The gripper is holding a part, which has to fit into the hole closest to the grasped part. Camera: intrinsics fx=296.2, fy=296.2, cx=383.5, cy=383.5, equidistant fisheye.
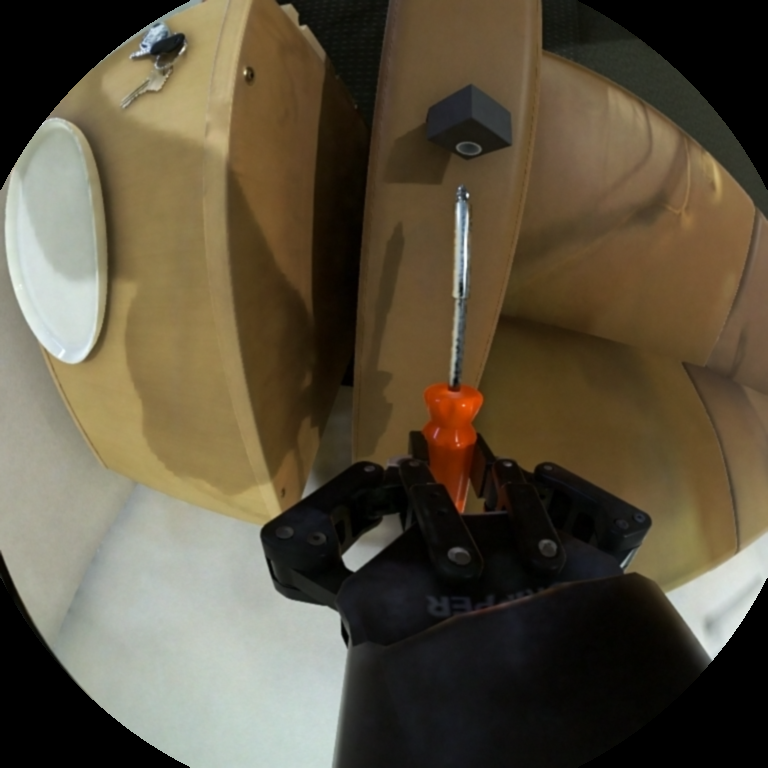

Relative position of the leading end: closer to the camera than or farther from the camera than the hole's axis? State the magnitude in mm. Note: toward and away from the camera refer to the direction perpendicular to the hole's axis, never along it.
3 mm closer
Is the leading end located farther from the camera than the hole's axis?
No
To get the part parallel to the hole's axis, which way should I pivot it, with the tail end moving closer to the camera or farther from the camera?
Closer
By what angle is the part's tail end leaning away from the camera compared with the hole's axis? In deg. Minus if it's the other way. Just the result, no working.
4.0
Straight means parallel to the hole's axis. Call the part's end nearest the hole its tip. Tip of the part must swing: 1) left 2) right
2
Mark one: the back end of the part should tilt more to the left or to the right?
left
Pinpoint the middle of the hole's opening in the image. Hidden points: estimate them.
[468, 148]
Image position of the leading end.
[462, 184]
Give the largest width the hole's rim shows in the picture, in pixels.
21
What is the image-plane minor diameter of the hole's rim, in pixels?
10
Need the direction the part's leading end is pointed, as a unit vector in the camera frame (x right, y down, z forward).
[0.02, -0.95, -0.30]
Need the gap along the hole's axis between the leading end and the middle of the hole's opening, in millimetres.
24
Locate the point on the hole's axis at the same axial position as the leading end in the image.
[467, 187]
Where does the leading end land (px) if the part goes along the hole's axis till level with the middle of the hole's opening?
[463, 144]
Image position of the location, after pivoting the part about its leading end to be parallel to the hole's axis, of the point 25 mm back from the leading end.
[459, 230]
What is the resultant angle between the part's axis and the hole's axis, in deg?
5.3
